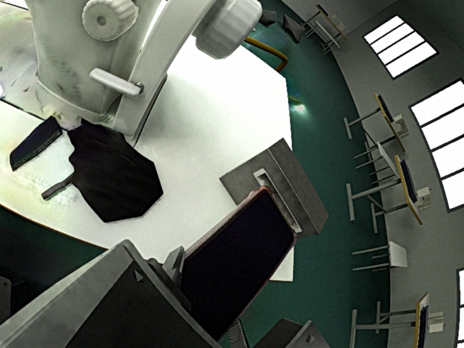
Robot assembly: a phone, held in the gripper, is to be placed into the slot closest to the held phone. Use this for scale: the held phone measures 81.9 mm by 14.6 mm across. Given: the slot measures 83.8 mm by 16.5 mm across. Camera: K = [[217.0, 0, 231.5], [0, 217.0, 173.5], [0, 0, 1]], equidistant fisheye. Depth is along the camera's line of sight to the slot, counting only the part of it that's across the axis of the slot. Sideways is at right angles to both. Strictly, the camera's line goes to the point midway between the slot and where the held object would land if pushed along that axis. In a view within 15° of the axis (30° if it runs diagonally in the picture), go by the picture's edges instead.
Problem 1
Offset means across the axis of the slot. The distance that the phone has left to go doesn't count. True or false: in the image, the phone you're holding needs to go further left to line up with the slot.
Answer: True
